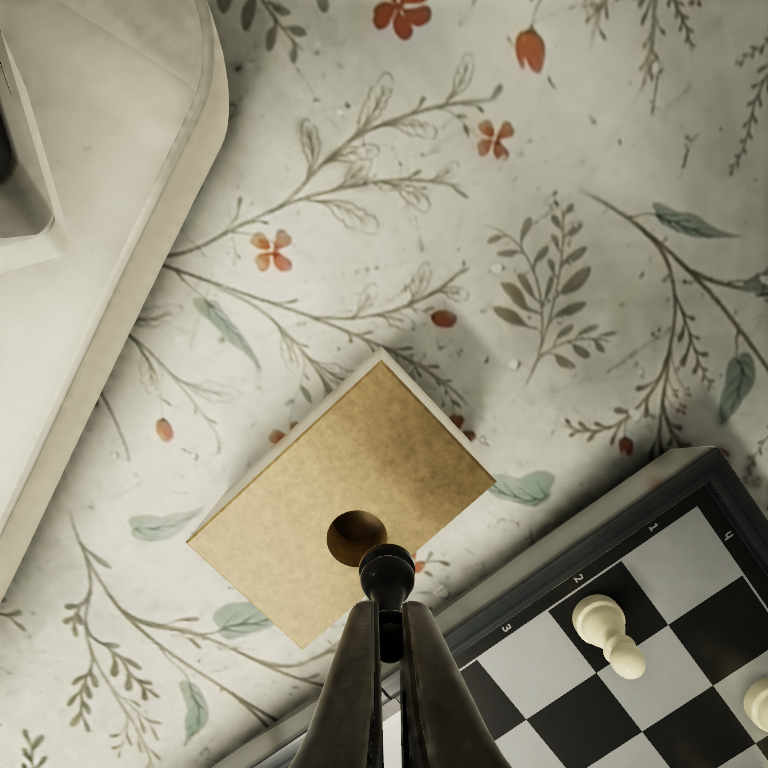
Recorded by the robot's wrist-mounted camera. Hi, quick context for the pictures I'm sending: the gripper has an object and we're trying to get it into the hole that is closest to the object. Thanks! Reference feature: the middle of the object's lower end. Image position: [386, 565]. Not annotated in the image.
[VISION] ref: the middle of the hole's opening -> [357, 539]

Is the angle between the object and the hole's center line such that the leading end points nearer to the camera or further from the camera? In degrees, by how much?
nearer, 10 degrees
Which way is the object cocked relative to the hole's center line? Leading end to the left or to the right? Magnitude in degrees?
left, 1 degree
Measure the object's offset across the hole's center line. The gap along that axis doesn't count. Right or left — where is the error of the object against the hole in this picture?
Right
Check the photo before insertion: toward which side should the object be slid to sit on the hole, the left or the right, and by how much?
The left, 7.4 mm
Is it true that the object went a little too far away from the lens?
No
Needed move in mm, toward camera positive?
-5.4 mm
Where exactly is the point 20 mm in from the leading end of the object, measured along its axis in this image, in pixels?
[389, 639]
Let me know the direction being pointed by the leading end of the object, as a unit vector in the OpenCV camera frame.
[-0.02, -0.33, 0.94]
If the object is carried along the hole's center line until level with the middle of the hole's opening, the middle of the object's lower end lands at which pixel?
[385, 520]
